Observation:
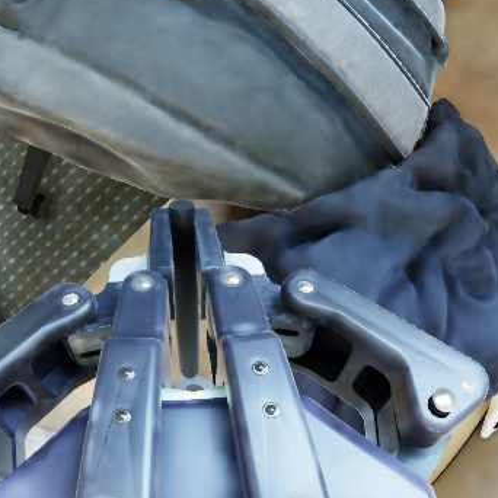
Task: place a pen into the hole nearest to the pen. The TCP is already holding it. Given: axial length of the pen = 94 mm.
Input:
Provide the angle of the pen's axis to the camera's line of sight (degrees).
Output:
37.2 degrees

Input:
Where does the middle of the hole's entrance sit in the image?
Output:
(194, 392)

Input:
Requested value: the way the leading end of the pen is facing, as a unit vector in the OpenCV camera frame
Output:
[0.05, 0.92, 0.39]

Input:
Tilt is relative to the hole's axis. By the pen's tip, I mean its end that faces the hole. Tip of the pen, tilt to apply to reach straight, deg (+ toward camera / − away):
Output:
3.1°

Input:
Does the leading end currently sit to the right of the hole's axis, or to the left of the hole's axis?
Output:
left

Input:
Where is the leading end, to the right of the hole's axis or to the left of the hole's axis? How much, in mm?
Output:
left, 5 mm

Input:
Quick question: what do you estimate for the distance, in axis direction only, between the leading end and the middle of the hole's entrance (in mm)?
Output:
18 mm

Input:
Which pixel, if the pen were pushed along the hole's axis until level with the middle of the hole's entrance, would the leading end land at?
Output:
(186, 392)

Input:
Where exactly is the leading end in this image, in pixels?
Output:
(189, 372)

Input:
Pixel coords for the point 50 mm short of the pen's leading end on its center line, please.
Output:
(186, 300)
